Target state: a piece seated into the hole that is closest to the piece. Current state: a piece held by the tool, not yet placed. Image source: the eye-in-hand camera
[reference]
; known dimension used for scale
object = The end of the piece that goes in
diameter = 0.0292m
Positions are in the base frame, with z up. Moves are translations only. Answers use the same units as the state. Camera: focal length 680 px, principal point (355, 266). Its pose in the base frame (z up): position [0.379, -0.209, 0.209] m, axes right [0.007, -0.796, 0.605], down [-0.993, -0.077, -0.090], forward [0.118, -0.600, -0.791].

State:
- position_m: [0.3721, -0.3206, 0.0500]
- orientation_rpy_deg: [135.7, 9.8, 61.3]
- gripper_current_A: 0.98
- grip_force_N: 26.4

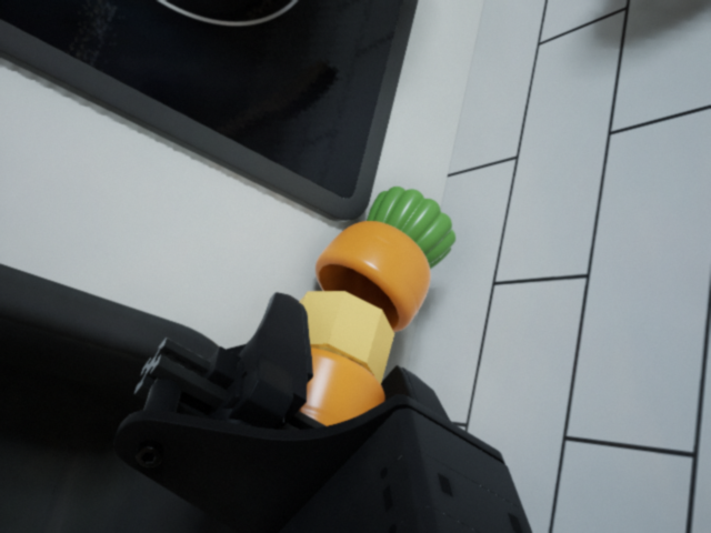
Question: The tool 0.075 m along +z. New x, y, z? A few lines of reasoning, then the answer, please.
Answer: Now at [0.3721, -0.3206, 0.0500]
Move by [0.0000, 0.0000, 0.0750]
x: 0.3721 + 0.0000 = 0.3721
y: -0.3206 + 0.0000 = -0.3206
z: 0.0500 + 0.0750 = 0.1250
=> [0.3721, -0.3206, 0.1250]

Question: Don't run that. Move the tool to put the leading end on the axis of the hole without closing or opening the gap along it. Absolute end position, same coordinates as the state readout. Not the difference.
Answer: [0.3696, -0.3237, 0.0407]
